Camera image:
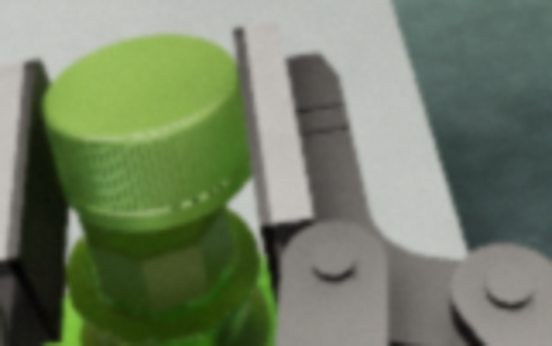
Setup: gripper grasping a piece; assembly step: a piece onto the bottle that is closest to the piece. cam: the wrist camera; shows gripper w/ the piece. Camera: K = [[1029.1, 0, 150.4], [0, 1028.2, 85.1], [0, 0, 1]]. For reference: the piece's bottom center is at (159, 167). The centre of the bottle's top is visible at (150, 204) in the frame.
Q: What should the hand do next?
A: Swing the piece's rear end 2 degrees right and 7 degrees towards the camera, pivoting on its bottom. Move the piece 2.5 mm left and 3.7 mm away from the camera. Then push it straight on.
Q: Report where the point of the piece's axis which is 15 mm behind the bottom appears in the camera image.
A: (139, 86)
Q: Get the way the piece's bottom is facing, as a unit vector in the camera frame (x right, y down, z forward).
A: [0.20, 0.84, 0.51]
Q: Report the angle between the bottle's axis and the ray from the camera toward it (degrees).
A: 46 degrees
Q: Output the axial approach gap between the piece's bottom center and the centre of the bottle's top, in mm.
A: 10.9 mm
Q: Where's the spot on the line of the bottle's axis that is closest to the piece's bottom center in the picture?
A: (140, 155)
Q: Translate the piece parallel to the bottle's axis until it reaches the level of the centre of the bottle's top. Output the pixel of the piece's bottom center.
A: (168, 217)
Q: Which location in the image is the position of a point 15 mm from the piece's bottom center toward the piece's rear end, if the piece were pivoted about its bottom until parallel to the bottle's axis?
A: (144, 91)
